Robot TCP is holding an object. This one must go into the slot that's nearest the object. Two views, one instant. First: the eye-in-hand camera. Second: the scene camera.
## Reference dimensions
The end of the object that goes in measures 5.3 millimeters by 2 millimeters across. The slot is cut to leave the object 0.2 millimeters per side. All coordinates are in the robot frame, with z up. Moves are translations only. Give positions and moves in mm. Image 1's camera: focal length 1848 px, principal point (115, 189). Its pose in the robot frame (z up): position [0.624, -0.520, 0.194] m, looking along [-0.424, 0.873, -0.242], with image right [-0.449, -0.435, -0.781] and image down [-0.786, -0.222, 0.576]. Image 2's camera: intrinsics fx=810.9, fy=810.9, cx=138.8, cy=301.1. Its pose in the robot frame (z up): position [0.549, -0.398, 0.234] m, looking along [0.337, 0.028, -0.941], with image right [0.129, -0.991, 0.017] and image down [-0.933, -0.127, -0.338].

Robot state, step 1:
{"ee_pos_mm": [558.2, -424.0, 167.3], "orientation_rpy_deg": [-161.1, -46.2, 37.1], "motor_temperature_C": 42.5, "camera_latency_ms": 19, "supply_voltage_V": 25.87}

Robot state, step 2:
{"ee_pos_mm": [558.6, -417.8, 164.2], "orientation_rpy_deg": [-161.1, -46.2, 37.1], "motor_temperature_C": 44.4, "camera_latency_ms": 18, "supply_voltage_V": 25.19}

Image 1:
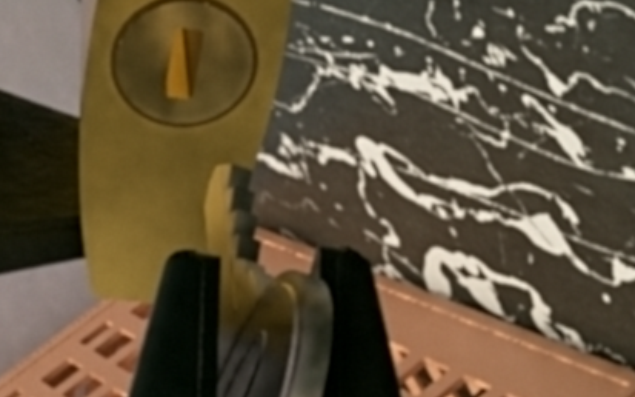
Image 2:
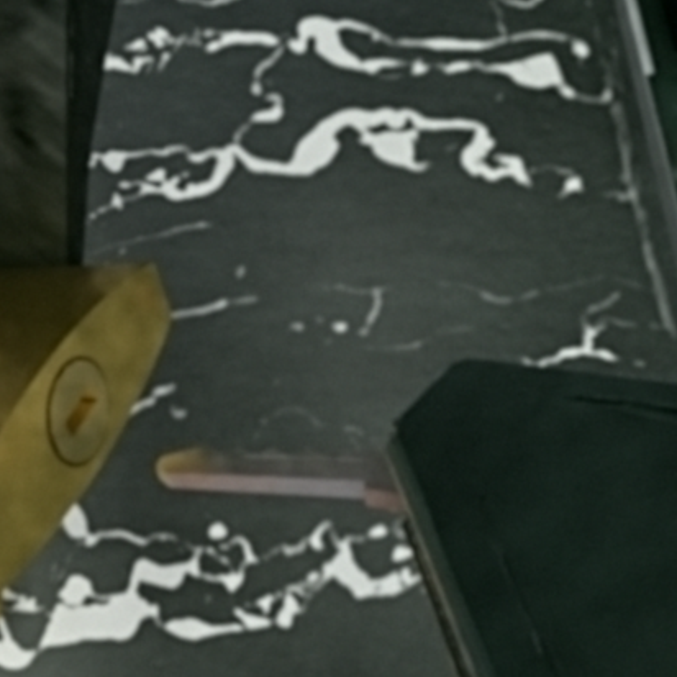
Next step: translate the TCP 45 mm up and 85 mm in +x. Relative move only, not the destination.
[85.0, 0.0, 45.0]

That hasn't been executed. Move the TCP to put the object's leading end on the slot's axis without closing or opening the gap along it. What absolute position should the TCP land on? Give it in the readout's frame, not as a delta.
[563.9, -417.9, 164.5]
